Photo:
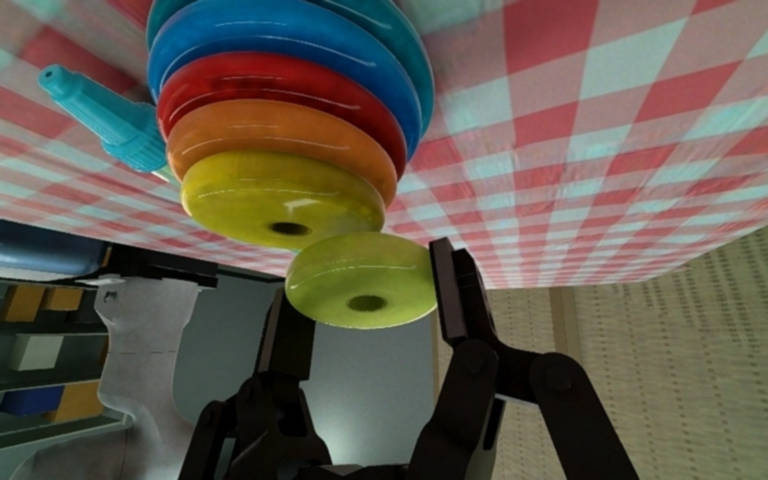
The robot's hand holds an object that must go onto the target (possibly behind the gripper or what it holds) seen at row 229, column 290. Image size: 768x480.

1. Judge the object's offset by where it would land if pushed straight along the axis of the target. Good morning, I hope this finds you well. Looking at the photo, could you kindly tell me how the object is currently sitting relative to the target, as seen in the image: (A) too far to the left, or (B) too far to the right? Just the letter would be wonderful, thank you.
B

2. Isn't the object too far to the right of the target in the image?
Yes

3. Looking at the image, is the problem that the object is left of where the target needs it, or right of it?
It's right of it.

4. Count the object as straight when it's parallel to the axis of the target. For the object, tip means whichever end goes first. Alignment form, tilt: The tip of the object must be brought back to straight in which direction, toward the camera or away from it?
The tip must be brought back 20° toward the camera.

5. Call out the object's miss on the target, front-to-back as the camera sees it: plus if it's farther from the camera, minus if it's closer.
+9.6 mm
